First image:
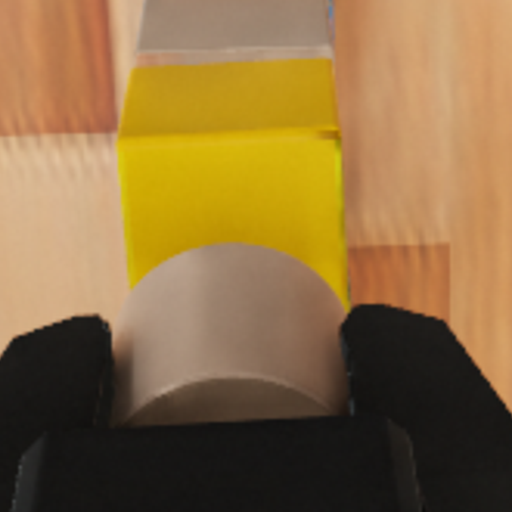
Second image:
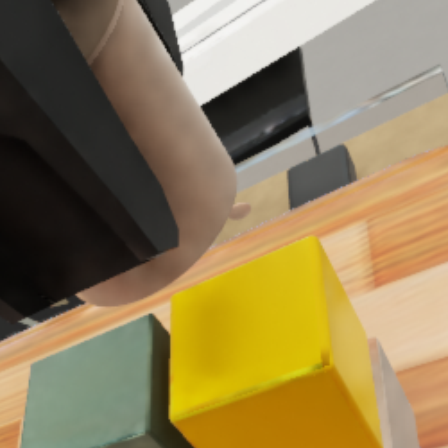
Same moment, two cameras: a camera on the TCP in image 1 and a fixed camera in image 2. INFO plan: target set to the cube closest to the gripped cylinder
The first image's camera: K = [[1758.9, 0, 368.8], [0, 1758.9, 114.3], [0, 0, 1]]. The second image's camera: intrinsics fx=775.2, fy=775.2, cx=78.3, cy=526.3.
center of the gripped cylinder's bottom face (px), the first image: (232, 348)
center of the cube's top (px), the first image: (235, 234)
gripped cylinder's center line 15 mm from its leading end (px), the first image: (232, 416)
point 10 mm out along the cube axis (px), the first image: (235, 268)
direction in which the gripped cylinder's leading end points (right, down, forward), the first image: [-0.07, -0.38, 0.92]
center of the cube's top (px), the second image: (240, 325)
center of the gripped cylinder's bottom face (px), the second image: (150, 228)
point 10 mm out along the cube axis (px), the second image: (214, 287)
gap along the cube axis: 25.0 mm
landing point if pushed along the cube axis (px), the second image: (223, 330)
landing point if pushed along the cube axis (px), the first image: (233, 256)
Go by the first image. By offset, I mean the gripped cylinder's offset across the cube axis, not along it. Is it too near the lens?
No
